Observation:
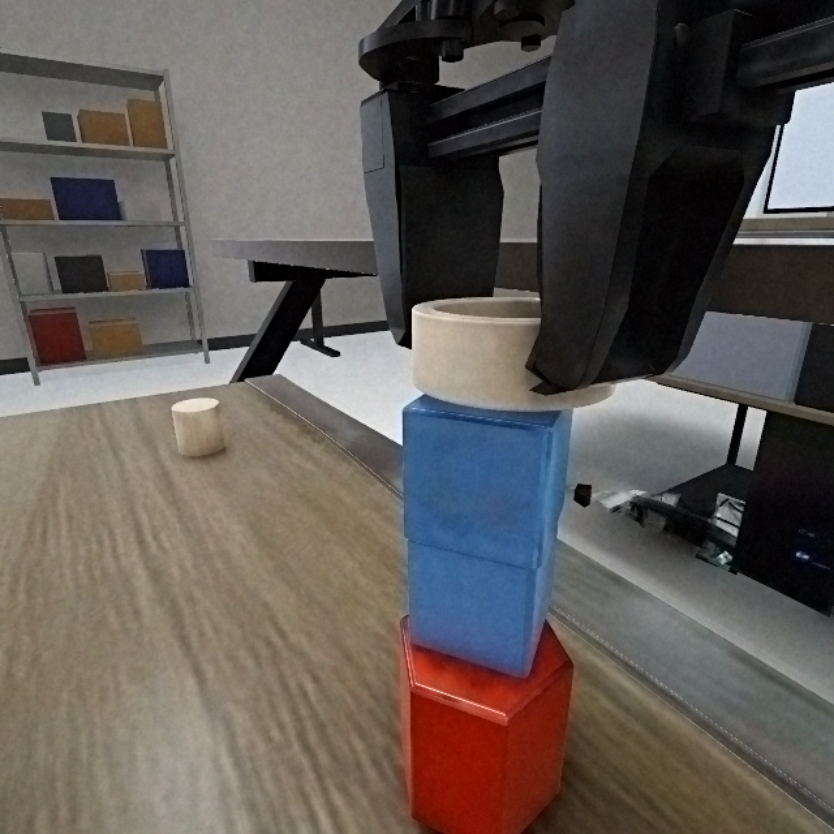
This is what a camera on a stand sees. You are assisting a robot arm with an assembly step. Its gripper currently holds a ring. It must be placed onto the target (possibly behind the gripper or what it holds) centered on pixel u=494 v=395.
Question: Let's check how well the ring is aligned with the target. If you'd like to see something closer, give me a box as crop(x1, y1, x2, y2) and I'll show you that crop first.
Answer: crop(250, 200, 640, 590)
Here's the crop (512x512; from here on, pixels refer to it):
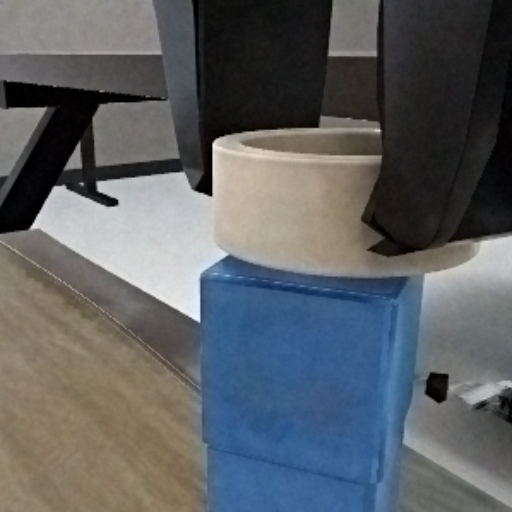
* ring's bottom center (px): (342, 239)
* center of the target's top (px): (320, 256)
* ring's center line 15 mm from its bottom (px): (347, 142)
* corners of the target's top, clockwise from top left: (195, 271), (266, 225), (430, 242), (398, 299)
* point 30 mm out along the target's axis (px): (330, 58)
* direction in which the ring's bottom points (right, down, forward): [0.00, 0.95, 0.32]
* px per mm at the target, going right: 6.3
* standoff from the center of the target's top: 2.9 mm
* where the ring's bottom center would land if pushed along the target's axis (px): (341, 256)
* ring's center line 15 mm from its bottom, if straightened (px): (347, 143)
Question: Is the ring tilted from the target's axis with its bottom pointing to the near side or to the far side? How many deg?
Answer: near side, 1 degree
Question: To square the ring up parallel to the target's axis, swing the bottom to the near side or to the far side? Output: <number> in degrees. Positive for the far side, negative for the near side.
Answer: 1
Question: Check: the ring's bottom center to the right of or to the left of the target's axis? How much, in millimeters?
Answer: right, 3.2 mm
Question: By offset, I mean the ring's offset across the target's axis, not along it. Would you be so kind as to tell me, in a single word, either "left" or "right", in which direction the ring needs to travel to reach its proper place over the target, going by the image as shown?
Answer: left
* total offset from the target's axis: 3.2 mm
